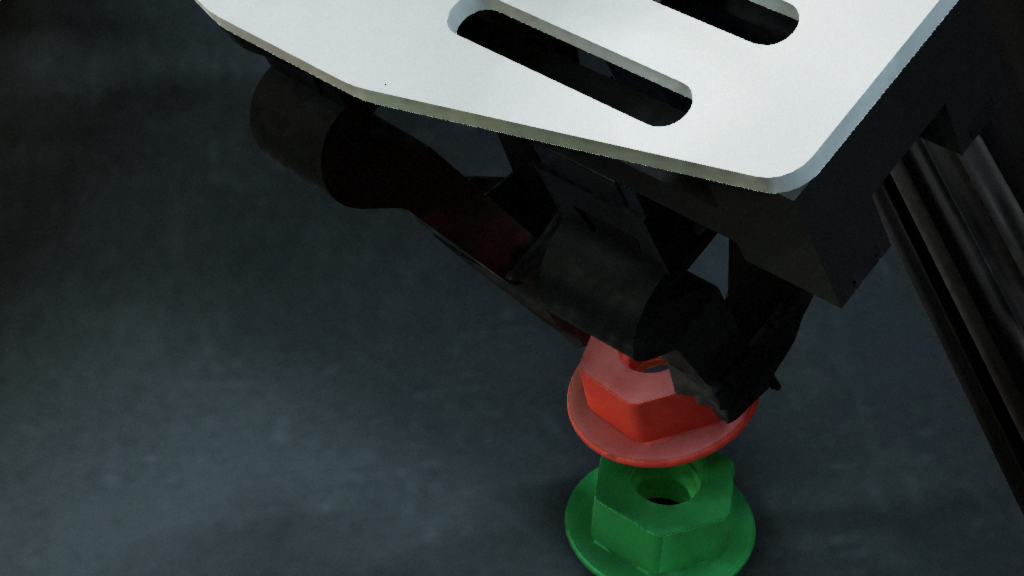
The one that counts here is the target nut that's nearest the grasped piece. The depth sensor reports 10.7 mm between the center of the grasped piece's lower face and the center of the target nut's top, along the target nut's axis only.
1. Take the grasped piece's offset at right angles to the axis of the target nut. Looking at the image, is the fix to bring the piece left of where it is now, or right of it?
The fix is to bring it right.
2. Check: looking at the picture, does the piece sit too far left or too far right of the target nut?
Too far left
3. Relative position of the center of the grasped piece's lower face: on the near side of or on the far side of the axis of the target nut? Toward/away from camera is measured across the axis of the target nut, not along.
Far side
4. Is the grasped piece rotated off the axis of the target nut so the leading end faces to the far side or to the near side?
Far side
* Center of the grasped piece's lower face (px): (664, 395)
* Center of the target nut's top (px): (666, 478)
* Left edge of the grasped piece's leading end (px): (568, 397)
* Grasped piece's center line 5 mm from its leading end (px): (660, 376)
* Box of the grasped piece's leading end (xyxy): [568, 324, 760, 470]
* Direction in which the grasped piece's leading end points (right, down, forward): [0.19, 0.70, 0.69]
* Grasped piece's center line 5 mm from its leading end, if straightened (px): (666, 374)
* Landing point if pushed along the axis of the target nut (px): (659, 437)
